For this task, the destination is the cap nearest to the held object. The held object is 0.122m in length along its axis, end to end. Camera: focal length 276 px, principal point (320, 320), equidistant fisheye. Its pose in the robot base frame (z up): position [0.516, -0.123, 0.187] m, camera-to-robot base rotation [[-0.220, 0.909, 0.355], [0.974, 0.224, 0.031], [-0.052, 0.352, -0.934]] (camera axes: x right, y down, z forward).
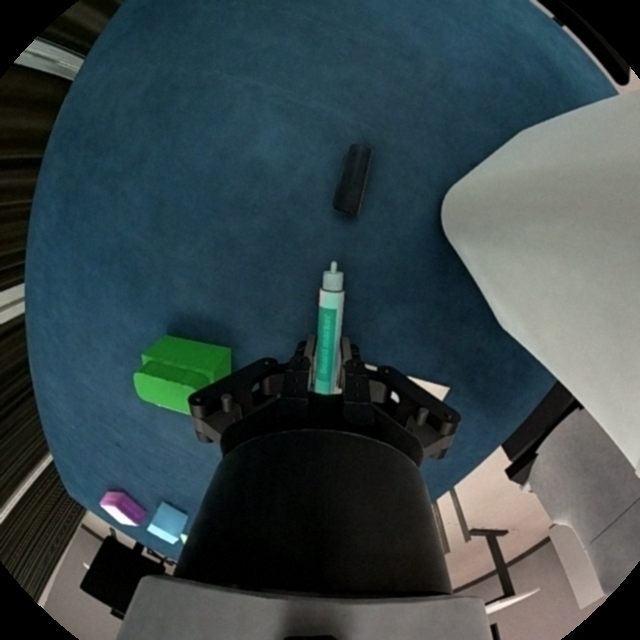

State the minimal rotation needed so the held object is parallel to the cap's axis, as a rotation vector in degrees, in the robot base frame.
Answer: [0, 2, -10]
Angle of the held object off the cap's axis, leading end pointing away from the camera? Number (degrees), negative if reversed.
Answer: 2
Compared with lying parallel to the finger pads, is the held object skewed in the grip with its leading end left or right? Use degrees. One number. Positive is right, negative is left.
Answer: 0
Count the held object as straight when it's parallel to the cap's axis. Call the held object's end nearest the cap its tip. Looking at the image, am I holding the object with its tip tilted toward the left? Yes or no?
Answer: Yes
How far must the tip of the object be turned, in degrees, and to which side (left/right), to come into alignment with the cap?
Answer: 10 degrees, right
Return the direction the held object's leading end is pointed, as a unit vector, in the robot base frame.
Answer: [-0.99, -0.17, -0.03]
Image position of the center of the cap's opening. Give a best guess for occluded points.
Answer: (345, 211)
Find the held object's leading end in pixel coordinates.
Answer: (334, 261)
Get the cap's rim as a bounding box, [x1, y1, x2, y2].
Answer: [334, 209, 356, 214]
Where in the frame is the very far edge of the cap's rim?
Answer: (345, 212)
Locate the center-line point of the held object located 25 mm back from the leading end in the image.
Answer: (331, 298)
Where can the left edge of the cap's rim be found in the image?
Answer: (334, 209)
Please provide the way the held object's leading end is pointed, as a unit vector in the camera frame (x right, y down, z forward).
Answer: [0.05, -0.94, -0.33]
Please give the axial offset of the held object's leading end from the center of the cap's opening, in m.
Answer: 0.0331
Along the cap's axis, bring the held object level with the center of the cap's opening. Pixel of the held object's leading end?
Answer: (346, 211)
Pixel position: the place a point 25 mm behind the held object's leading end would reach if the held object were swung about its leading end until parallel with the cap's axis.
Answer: (325, 297)
